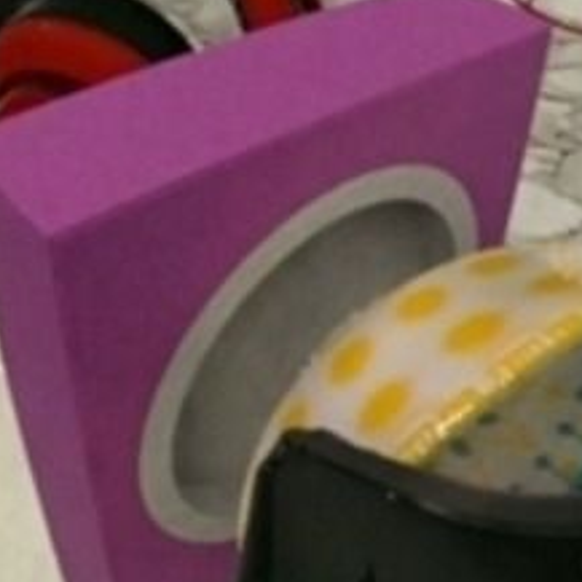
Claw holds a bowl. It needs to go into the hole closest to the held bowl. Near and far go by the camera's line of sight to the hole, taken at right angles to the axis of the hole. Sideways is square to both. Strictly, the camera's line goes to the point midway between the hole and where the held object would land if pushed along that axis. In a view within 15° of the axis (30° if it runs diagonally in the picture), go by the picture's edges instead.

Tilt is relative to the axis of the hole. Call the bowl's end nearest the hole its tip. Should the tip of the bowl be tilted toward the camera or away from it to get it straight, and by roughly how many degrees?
Toward the camera, 10.9°

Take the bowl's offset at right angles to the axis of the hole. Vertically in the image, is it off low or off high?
High

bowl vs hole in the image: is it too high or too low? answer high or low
high

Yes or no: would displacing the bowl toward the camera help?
Yes

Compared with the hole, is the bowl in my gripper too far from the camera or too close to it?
It's too far from the camera.

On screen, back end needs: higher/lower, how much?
Higher, 8.2°

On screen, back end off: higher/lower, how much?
Lower, 8.2°
